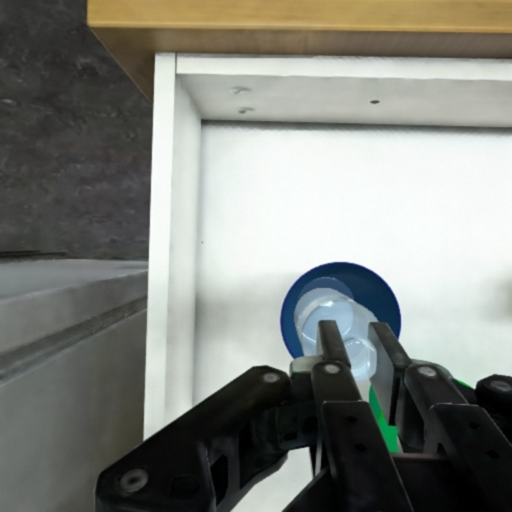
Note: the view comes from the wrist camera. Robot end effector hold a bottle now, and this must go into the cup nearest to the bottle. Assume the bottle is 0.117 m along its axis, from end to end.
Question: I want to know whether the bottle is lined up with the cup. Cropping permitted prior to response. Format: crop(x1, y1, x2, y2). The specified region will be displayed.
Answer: crop(230, 150, 510, 430)
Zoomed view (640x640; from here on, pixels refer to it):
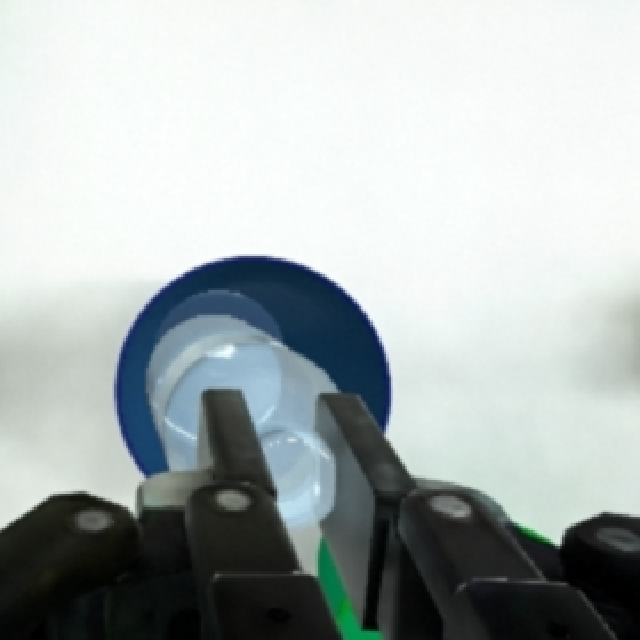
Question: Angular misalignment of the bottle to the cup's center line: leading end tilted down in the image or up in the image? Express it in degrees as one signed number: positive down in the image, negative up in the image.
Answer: 1
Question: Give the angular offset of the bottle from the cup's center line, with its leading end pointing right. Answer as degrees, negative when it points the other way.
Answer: 1
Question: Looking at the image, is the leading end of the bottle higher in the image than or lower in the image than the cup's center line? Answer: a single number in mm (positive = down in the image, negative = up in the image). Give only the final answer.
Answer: -3.7
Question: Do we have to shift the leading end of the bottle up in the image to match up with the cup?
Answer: No
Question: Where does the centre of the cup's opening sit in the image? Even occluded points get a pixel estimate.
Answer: [252, 392]
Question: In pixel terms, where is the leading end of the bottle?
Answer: [213, 381]
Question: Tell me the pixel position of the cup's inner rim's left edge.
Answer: [119, 391]
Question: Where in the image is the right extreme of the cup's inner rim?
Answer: [387, 393]
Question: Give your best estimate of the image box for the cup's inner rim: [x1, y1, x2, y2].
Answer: [120, 260, 387, 523]
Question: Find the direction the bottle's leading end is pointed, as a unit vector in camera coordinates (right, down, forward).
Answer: [0.05, 0.00, 1.00]
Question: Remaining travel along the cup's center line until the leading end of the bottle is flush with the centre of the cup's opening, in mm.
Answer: Unclear from nearly end-on: probably 0 to 14 mm. A look from the side would help.
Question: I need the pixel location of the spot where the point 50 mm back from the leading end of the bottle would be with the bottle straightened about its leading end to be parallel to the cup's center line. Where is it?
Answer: [238, 415]
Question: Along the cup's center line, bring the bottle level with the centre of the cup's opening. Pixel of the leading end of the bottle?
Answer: [212, 379]
